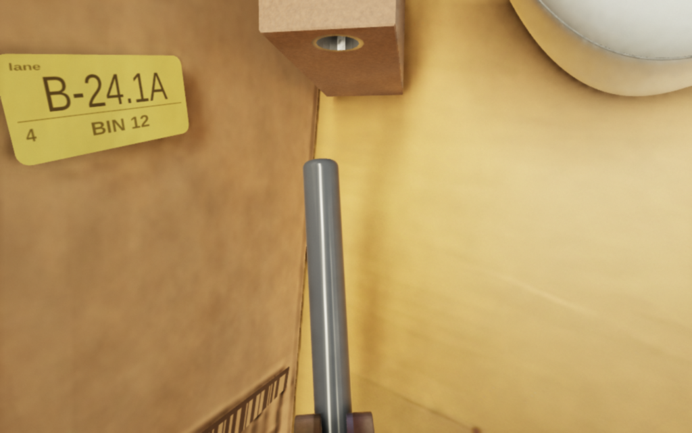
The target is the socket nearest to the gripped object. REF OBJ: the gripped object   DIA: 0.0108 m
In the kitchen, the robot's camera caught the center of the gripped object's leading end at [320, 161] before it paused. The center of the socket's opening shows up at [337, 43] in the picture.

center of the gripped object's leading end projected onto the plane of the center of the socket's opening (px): [320, 50]
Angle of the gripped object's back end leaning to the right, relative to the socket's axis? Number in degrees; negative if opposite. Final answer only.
3
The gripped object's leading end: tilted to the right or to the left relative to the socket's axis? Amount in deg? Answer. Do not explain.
left, 3 deg
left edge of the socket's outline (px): [316, 42]
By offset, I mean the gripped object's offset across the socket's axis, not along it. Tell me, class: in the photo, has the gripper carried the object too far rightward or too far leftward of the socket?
It has carried it too far leftward.
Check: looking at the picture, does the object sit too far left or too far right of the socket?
Too far left
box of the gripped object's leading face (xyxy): [302, 156, 338, 165]
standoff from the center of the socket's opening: 32.6 mm
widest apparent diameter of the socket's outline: 42 px
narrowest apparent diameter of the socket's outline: 14 px
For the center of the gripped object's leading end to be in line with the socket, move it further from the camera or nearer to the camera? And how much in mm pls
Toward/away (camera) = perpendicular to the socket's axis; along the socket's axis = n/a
nearer, 6.8 mm
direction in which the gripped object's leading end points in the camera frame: [-0.06, -0.99, 0.10]
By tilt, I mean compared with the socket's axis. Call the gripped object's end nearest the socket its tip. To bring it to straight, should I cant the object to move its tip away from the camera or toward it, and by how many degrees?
Tip toward the camera, 11°
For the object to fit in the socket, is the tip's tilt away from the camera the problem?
Yes
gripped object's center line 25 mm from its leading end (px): [324, 243]
